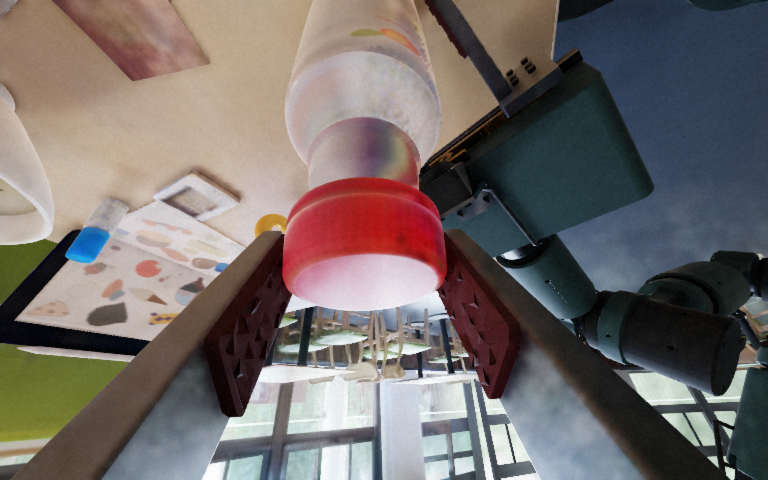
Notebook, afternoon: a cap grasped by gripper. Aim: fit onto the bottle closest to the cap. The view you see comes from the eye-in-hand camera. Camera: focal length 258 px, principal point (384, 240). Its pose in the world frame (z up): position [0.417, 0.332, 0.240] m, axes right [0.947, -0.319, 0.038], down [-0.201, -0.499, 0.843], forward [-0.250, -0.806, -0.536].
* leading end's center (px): (365, 230)
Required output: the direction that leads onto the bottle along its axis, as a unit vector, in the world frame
[0.00, 0.00, -1.00]
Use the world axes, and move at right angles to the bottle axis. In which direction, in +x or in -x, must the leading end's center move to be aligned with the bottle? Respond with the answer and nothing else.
-x
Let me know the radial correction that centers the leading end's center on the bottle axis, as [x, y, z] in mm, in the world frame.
[-2.0, -4.3, 0.0]
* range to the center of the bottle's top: 8.6 cm
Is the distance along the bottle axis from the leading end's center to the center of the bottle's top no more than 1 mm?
no
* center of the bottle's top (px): (364, 197)
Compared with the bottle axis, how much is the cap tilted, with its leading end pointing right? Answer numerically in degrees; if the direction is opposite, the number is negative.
-1.4
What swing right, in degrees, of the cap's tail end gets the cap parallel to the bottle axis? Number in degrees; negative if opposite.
-1.4
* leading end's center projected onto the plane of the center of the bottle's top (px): (365, 187)
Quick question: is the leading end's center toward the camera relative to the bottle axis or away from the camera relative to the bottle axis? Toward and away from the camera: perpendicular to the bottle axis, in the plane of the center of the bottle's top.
toward
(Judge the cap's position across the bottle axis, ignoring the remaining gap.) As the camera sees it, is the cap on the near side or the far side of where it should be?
the near side
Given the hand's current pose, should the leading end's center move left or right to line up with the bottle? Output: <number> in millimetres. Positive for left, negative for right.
0.3
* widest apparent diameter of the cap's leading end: 151 px
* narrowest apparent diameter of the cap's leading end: 88 px
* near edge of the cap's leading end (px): (365, 175)
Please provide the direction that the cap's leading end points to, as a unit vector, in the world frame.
[-0.02, 0.01, -1.00]
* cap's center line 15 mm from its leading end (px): (366, 280)
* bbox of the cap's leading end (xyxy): [288, 175, 439, 264]
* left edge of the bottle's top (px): (308, 196)
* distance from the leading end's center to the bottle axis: 4.7 mm
